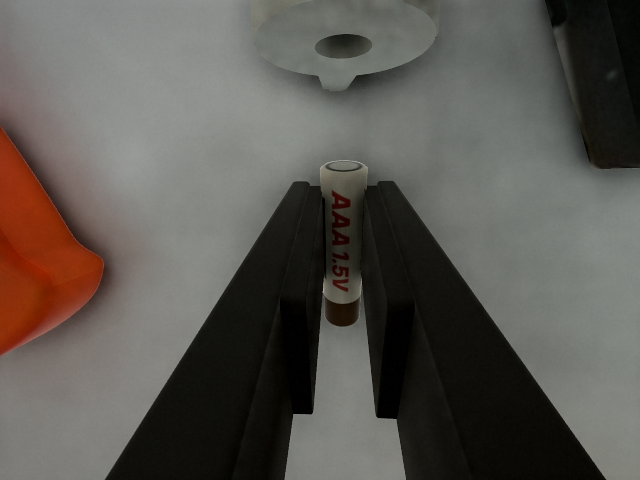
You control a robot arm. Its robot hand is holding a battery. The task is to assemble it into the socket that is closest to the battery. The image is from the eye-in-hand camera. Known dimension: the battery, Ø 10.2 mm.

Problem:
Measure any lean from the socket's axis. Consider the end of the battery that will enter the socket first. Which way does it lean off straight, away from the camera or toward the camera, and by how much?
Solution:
Toward the camera, 19°
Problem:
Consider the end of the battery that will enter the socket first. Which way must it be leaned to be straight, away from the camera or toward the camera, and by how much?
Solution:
Away from the camera, 19°
